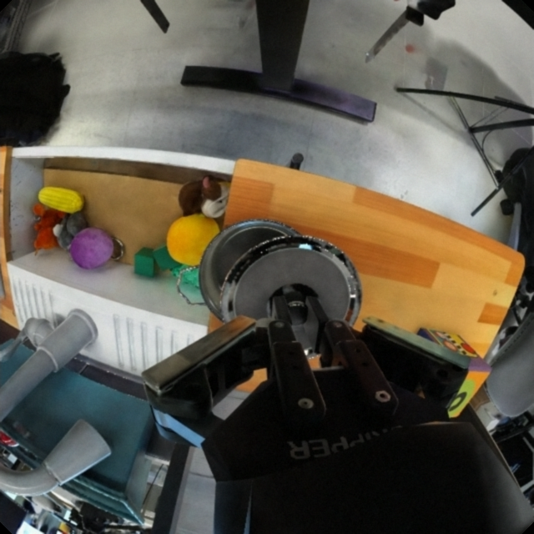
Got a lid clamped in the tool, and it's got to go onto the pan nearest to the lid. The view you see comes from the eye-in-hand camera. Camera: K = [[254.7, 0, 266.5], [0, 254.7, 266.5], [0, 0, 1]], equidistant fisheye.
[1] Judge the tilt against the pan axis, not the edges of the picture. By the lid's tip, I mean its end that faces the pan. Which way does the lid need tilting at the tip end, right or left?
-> Right
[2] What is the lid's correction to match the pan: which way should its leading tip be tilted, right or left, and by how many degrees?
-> Right, 3 degrees
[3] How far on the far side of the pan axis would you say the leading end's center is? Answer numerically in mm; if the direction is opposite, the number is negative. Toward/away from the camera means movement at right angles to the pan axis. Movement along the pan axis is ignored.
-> 6
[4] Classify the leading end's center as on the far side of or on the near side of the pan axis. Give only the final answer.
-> far side
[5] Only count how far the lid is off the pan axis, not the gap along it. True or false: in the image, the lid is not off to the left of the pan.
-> True
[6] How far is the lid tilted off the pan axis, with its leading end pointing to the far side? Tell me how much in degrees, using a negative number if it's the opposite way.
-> -2
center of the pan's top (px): x=259, y=282
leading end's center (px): x=293, y=305
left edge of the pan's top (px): x=198, y=284
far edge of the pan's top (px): x=263, y=335
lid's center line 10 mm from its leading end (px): x=295, y=312
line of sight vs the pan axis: 22°
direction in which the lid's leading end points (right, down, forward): [-0.05, -0.34, 0.94]
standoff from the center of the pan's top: 31 mm
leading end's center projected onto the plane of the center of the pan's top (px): x=289, y=288
